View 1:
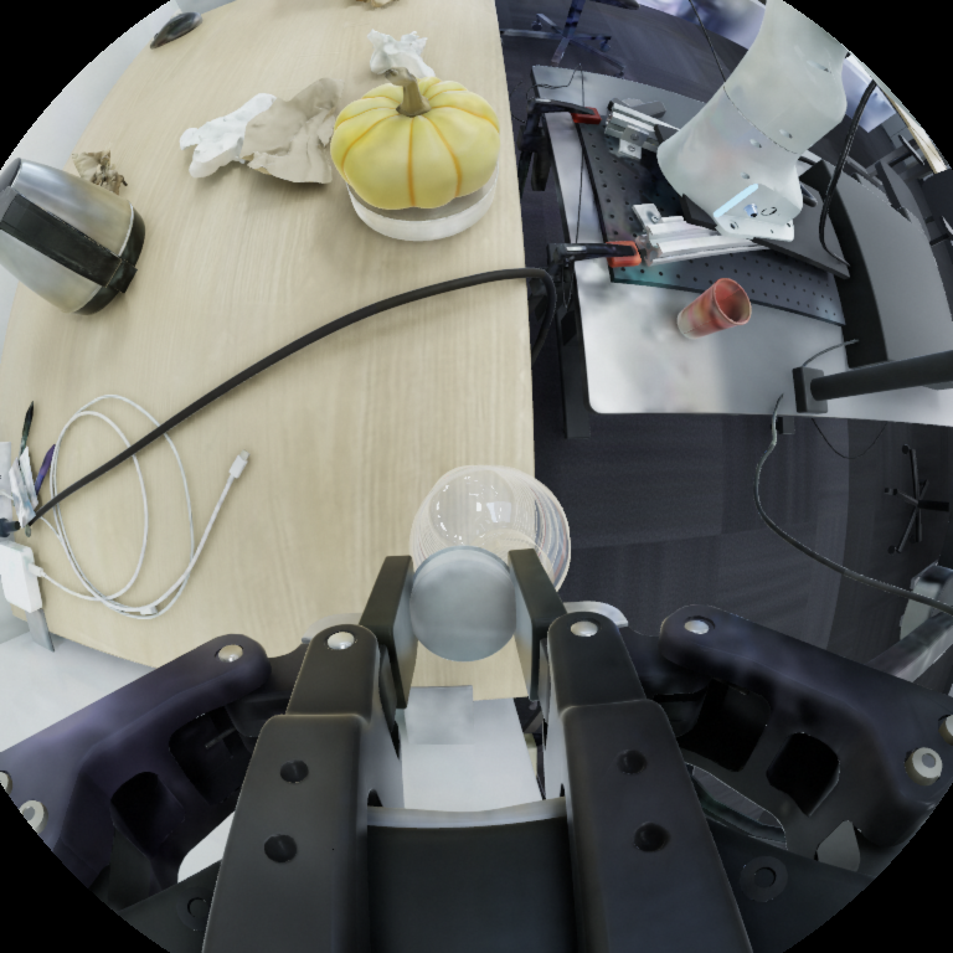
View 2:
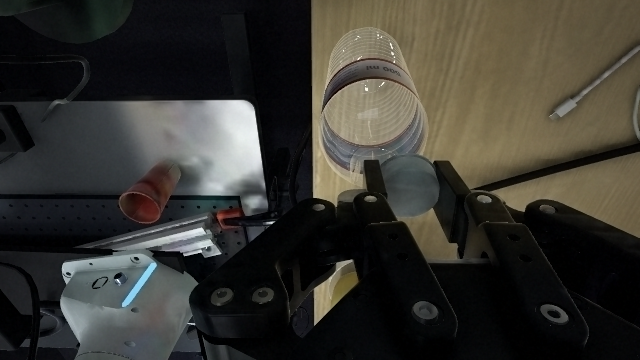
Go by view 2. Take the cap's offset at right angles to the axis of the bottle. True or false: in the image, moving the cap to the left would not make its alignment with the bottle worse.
True
